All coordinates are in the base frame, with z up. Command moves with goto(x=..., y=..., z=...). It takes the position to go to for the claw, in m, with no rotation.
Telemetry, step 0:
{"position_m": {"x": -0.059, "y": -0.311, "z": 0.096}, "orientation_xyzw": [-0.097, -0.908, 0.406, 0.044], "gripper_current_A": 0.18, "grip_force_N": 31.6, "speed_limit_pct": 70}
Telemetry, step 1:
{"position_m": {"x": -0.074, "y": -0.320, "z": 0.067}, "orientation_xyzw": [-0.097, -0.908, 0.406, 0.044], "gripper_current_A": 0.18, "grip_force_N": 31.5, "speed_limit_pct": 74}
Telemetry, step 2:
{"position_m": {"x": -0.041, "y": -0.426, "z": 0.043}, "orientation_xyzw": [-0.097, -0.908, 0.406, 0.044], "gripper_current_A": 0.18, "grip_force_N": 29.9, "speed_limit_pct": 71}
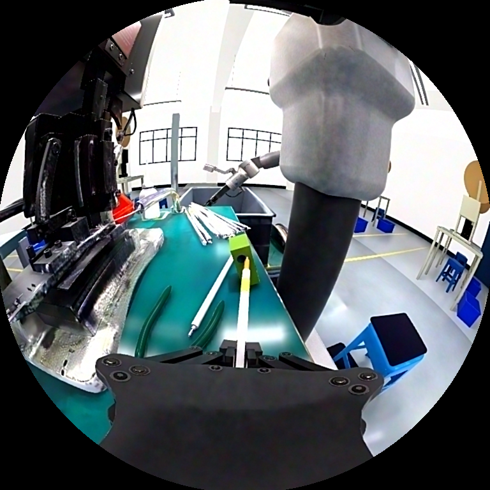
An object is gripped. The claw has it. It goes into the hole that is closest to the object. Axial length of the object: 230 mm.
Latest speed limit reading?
71%
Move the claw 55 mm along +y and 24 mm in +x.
goto(x=-0.017, y=-0.371, z=0.043)
